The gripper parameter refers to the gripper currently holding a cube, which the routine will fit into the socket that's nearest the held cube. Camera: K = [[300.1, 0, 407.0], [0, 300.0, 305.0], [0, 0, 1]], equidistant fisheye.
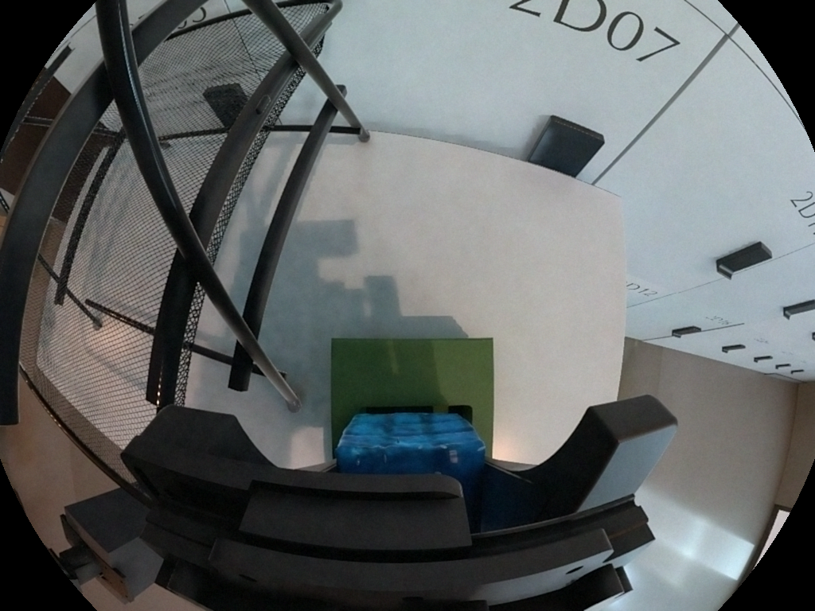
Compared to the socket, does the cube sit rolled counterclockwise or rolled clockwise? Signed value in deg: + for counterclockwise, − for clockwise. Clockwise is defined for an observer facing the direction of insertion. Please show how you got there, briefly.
Across its leading end, its midline runs from (356, 459) to (459, 457)
Matched to the socket, that would run from (356, 458) to (459, 457)
So it's rolled about 1° counterclockwise
=> 1

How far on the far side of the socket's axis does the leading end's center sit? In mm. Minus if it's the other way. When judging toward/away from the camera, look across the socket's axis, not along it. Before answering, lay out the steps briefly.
Leading end at (407, 459), socket at (416, 457)
Gap along the axis ≈ 3.4 mm
Pushed straight in, it lands at (407, 457)
Its miss has a component of 0.1 px farther from the camera
Scale that way ≈ 1.52 px/mm
Offset = 0.1 / 1.52 = 0.1 mm
=> 0.1

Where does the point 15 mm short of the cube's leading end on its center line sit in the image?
(408, 469)

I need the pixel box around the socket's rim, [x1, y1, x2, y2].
[359, 404, 472, 501]

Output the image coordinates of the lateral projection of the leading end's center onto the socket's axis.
(416, 458)
